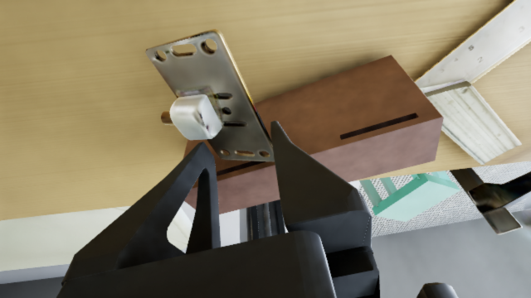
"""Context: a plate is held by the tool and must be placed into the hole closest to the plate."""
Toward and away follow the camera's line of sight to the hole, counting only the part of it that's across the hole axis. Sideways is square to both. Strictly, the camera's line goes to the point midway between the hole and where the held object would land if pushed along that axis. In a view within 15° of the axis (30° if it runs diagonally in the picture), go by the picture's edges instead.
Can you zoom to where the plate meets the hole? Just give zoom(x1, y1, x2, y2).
zoom(110, 0, 360, 250)
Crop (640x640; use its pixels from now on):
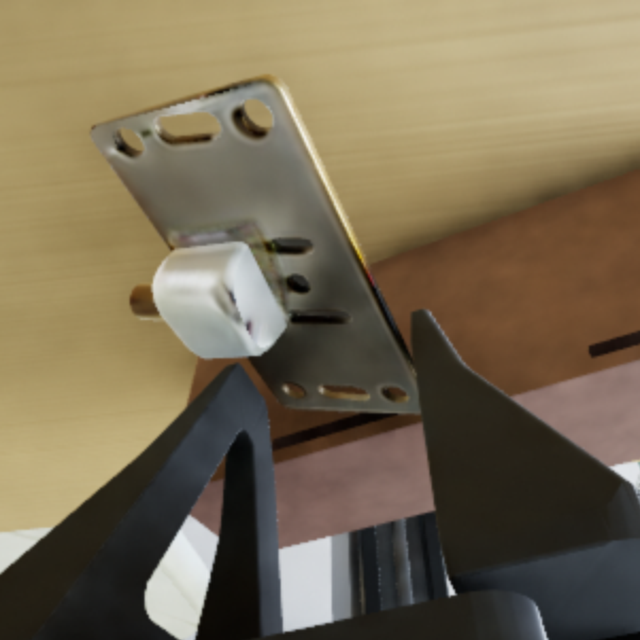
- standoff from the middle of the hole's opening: 10.0 mm
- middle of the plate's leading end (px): (354, 410)
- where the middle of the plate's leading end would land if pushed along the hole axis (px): (371, 435)
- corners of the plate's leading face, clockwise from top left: (288, 404), (429, 411), (427, 418), (285, 409)
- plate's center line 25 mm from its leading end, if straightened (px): (301, 337)

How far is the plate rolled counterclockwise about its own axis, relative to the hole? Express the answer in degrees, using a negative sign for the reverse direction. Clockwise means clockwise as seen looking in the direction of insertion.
-21

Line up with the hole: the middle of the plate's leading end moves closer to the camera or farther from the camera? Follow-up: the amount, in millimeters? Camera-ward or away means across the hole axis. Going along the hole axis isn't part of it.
8.1 mm farther

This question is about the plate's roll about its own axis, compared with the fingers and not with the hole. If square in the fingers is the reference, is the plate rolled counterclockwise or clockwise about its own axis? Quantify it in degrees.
23° clockwise
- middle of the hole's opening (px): (346, 423)
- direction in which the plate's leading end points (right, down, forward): [0.30, 0.65, 0.70]

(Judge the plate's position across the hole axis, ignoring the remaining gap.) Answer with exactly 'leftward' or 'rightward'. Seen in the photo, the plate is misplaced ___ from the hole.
rightward

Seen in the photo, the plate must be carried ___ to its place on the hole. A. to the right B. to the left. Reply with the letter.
B
